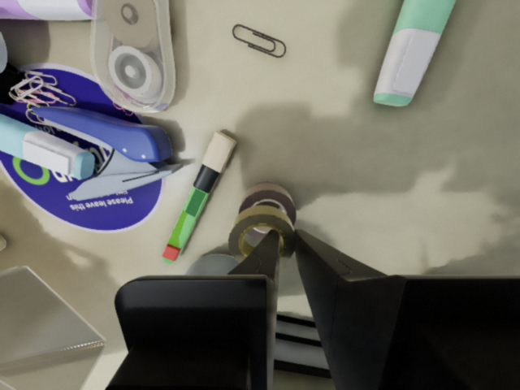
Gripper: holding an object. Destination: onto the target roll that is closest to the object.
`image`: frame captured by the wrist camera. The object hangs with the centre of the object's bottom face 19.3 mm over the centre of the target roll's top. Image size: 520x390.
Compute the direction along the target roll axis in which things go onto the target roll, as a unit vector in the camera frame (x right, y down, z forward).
[0.00, -0.38, 0.92]

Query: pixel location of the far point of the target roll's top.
[268, 241]

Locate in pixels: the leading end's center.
[262, 232]

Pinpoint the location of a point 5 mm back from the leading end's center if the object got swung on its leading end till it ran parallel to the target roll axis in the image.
[262, 237]

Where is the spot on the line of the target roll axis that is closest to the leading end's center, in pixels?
[268, 232]

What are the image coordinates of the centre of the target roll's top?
[267, 217]

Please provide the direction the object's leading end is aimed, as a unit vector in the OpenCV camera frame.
[0.00, -0.37, 0.93]

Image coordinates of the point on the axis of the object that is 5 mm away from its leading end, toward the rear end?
[262, 237]

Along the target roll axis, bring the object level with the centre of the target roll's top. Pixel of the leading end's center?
[261, 217]

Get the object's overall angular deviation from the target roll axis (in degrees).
1
